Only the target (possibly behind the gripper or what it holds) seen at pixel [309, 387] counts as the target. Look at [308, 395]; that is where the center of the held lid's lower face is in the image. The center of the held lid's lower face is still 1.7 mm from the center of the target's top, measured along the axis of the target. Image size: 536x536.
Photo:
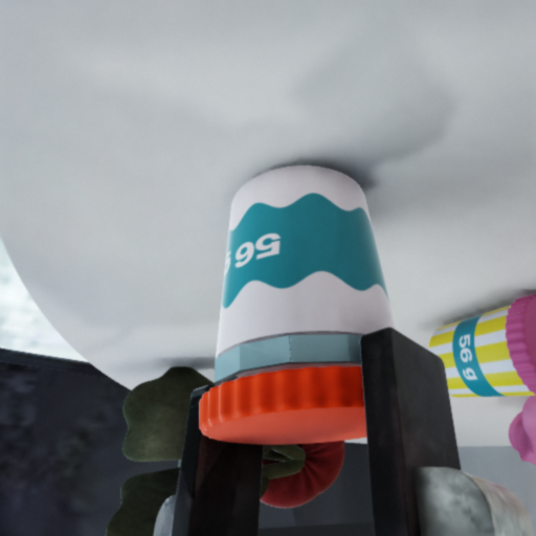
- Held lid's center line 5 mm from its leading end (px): [310, 416]
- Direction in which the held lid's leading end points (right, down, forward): [-0.05, -0.89, 0.46]
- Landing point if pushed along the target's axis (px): [308, 388]

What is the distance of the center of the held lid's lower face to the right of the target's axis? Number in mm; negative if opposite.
-0.2

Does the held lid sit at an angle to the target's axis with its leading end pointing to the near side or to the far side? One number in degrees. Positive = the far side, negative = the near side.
0

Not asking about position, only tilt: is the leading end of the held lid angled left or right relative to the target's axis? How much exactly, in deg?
Left, 2°
